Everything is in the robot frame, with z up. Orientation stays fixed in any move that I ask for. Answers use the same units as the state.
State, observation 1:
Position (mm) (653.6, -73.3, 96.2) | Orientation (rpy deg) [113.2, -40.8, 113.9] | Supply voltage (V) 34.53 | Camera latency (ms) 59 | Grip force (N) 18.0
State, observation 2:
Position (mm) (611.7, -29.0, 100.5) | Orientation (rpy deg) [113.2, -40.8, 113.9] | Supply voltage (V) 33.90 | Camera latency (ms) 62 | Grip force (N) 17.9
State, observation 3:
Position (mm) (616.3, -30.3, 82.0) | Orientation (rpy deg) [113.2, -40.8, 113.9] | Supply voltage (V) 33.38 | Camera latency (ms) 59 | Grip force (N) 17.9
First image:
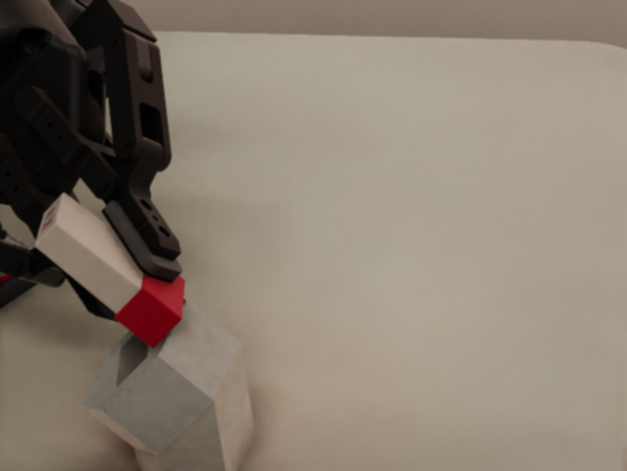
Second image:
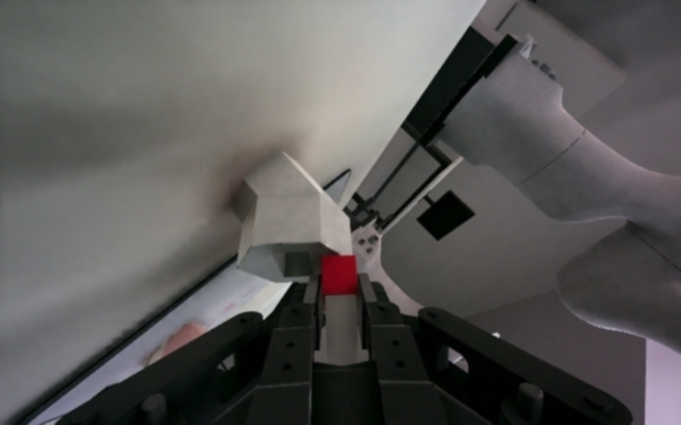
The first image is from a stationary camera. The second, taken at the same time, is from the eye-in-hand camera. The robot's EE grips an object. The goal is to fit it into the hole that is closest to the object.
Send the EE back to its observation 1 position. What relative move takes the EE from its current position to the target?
(37.3, -43.0, 14.2)
